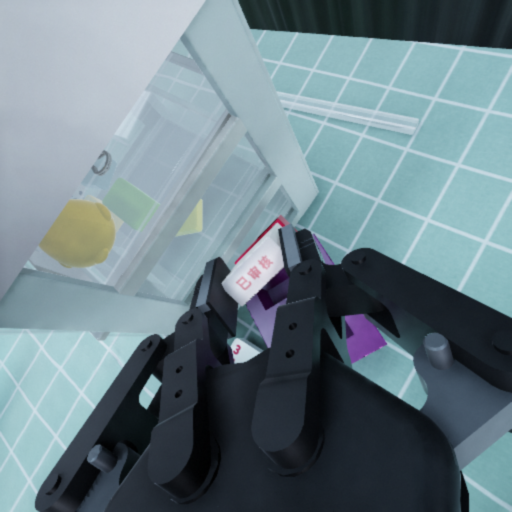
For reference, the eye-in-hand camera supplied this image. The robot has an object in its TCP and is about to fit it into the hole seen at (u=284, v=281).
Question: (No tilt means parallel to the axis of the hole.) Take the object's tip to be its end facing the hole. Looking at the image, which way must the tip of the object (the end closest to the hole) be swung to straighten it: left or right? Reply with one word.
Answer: right
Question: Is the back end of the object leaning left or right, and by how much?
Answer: Right, 9.6°
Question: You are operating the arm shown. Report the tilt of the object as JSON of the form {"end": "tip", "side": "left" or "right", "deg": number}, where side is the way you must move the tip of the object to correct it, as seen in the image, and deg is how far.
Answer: {"end": "tip", "side": "right", "deg": 9.6}
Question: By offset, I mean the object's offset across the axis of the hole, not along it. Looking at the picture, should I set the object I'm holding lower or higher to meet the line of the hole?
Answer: lower
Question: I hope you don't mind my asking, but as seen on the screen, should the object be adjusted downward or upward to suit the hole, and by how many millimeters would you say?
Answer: Downward, 23 mm
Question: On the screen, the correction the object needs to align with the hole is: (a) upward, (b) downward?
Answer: (b) downward
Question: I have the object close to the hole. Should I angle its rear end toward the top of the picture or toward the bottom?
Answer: Top
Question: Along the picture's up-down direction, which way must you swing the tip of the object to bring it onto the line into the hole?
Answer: Downward
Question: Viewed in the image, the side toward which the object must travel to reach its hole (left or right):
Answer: Right
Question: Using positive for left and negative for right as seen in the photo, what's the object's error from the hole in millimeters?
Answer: +6 mm
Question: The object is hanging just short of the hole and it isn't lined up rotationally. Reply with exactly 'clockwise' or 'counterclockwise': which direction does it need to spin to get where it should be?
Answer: clockwise
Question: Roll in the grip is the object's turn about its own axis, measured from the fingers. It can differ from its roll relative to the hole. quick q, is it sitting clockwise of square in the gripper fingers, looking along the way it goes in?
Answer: no
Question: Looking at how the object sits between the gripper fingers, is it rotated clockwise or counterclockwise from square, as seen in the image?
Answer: Counterclockwise
